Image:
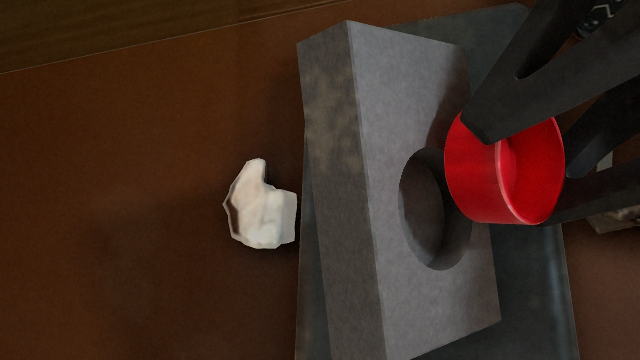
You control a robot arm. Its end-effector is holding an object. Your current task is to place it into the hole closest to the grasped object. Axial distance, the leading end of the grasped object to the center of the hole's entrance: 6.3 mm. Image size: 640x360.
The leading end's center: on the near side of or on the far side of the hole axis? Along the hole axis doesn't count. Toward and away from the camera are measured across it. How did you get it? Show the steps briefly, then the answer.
Leading end at (478, 164), hole at (438, 207)
Gap along the axis ≈ 6.3 mm
Pushed straight in, it lands at (458, 167)
Its miss has a component of 25.7 px to the far side
Scale that way ≈ 2.19 px/mm
Offset = 25.7 / 2.19 = 11.7 mm
Final answer: far side
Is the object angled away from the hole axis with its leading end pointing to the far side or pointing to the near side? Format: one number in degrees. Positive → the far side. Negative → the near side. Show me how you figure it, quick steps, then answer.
Leading end at (478, 164)
10 mm back along its center line: (513, 161)
If it were straight, that would be at (514, 158)
The difference has a component of 1.3 px to the near side
At about 1.97 px/mm, that's 1.3 / 1.97 = 0.7 mm
Its back end leans asin(0.7 / 10) = 4° that way, so its leading end points to the far side
Final answer: 4
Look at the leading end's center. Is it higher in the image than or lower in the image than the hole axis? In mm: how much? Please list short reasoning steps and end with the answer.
Leading end at (478, 164), hole at (438, 207)
Gap along the axis ≈ 6.3 mm
Pushed straight in, it lands at (458, 167)
Its miss has a component of 37.3 px toward the top of the picture
Scale that way ≈ 3.82 px/mm
Offset = 37.3 / 3.82 = 9.8 mm
Final answer: 9.8 mm higher
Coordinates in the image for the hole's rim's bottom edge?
(447, 269)
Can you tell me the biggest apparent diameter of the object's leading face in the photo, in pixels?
117
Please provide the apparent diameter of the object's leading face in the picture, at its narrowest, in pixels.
69
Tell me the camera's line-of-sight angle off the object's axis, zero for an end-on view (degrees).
55
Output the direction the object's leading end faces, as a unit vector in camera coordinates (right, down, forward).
[-0.63, 0.05, 0.78]
